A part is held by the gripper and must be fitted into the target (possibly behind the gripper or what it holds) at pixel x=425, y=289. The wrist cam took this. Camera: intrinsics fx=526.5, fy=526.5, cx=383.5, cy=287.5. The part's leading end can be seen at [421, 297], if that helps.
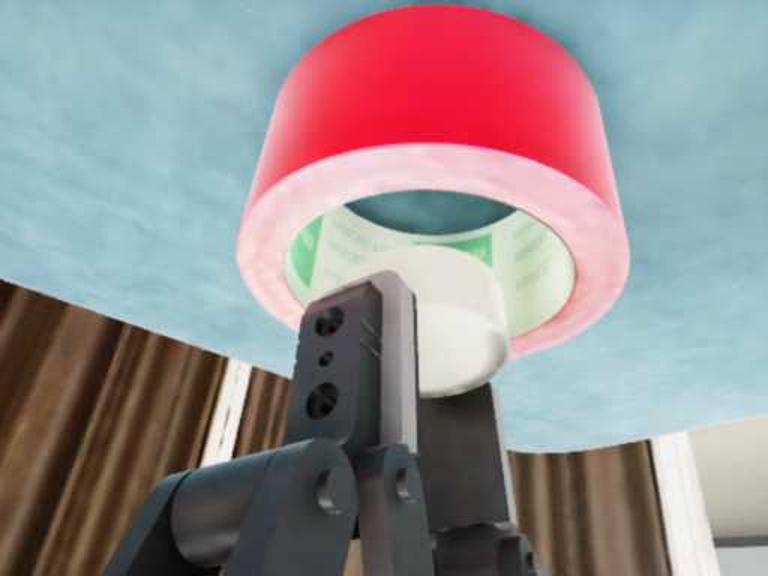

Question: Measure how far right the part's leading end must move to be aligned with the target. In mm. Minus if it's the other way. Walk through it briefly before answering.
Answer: Leading end at [421, 297], target at [425, 289]
Gap along the axis ≈ 4.7 mm
Pushed straight in, it lands at [421, 282]
Its miss has a component of 4.3 px left
Scale that way ≈ 3.81 px/mm
Offset = 4.3 / 3.81 = 1.1 mm
So: +1.1
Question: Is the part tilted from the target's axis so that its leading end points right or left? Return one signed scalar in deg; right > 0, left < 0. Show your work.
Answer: Leading end at [421, 297]
10 mm back along its center line: [421, 330]
If it were straight, that would be at [419, 332]
The difference has a component of 2.0 px right
At about 4.1 px/mm, that's 2.0 / 4.1 = 0.5 mm
Its back end leans asin(0.5 / 10) = 3° that way, so its leading end points left
So: -3
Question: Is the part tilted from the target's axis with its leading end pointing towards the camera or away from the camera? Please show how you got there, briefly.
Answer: If it were straight, the part would be seen about 58° from end-on
It's seen about 52° from end-on
Its back end leans 58 - 52 = 6° towards the camera, so its leading end points away from the camera
So: away
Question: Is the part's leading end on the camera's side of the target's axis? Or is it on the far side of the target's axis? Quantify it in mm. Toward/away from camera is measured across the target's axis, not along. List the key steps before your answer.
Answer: Leading end at [421, 297], target at [425, 289]
Gap along the axis ≈ 4.7 mm
Pushed straight in, it lands at [421, 282]
Its miss has a component of 6.6 px towards the camera
Scale that way ≈ 2.06 px/mm
Offset = 6.6 / 2.06 = 3.2 mm
So: 3.2 mm to the camera's side
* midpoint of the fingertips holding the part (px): [414, 363]
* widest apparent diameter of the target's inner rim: 292 px
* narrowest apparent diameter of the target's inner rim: 160 px
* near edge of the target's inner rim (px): [430, 190]
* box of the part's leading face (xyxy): [342, 242, 501, 341]
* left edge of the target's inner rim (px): [285, 283]
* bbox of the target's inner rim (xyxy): [283, 190, 575, 352]
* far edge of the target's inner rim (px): [422, 351]
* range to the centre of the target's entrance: 14.0 cm
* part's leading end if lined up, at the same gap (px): [425, 304]
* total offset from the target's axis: 3.4 mm
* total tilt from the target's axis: 7°
